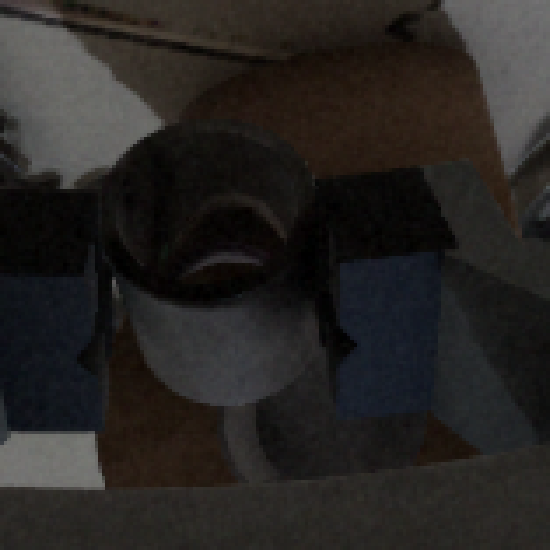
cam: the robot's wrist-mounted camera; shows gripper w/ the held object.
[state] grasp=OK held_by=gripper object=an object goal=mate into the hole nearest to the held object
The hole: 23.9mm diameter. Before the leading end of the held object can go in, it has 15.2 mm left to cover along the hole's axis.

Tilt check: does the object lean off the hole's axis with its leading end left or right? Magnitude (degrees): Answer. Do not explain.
Left, 9.6 deg

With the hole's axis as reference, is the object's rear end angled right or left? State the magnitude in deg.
Right, 9.6 deg

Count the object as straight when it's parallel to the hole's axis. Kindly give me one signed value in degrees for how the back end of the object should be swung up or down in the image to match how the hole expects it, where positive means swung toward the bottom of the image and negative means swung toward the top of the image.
+21.8°

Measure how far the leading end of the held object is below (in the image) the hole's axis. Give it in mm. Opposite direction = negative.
-11.9

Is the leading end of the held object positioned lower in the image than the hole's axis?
No

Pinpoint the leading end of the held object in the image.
(229, 325)

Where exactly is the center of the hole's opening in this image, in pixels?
(320, 419)

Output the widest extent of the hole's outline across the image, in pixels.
194 px

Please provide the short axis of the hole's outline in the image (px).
181 px

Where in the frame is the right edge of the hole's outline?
(420, 412)

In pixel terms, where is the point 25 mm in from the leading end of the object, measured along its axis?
(207, 211)

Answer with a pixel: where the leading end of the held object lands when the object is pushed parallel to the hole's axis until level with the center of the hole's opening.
(261, 331)

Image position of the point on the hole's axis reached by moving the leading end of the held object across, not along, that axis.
(294, 425)

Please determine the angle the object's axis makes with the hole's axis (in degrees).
24.0 deg
